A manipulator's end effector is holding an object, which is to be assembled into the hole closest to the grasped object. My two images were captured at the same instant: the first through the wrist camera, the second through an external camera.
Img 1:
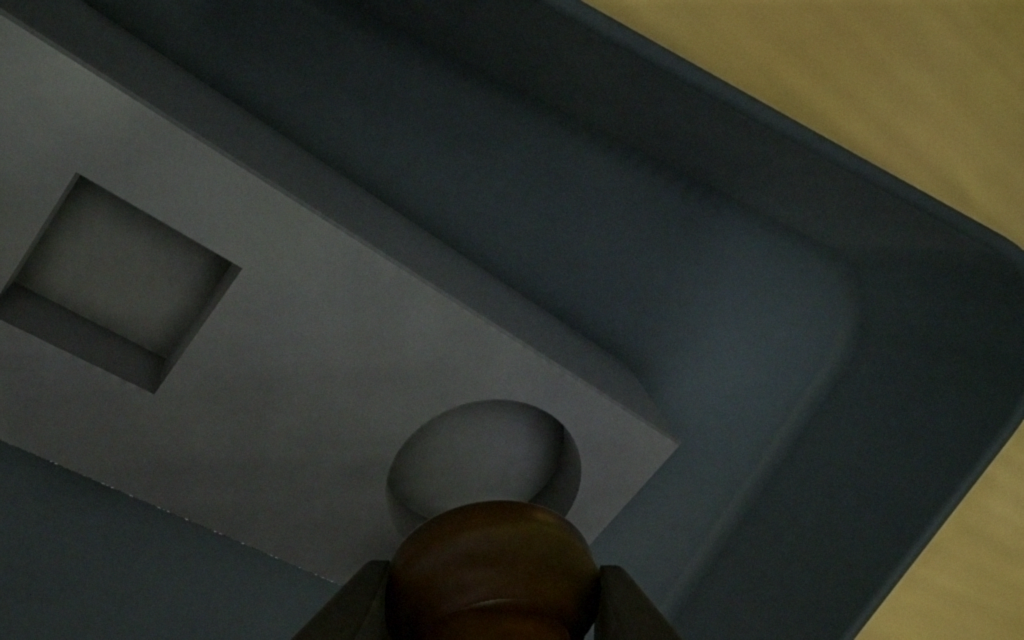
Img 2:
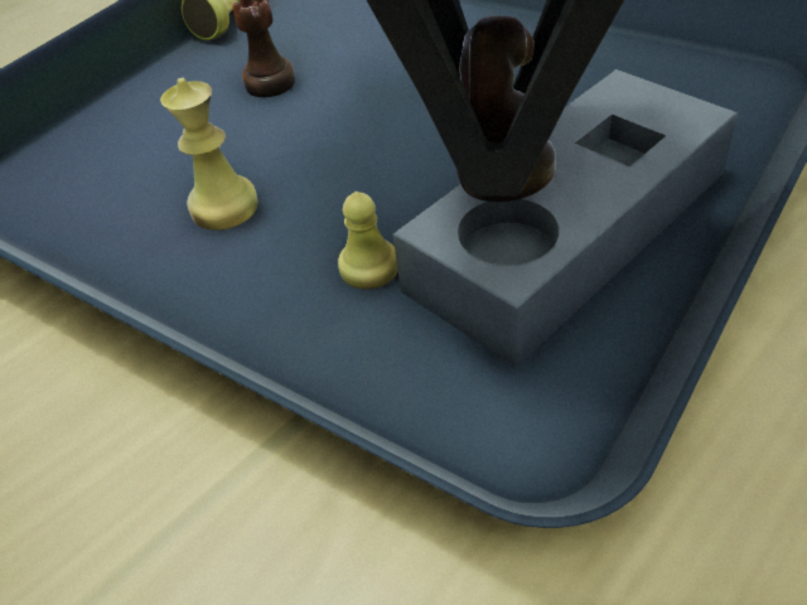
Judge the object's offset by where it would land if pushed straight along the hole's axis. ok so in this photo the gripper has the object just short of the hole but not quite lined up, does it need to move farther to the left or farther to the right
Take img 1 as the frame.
farther to the right
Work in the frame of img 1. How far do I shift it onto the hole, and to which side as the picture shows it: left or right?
2.9 mm to the right
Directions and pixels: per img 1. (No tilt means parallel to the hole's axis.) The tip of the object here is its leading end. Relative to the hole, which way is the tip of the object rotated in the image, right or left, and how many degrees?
Right, 6 degrees
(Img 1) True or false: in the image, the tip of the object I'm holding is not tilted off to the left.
True
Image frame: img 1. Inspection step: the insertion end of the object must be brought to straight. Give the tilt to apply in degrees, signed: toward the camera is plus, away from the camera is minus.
-6°
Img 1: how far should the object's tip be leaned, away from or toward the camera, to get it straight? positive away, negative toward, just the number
+6°
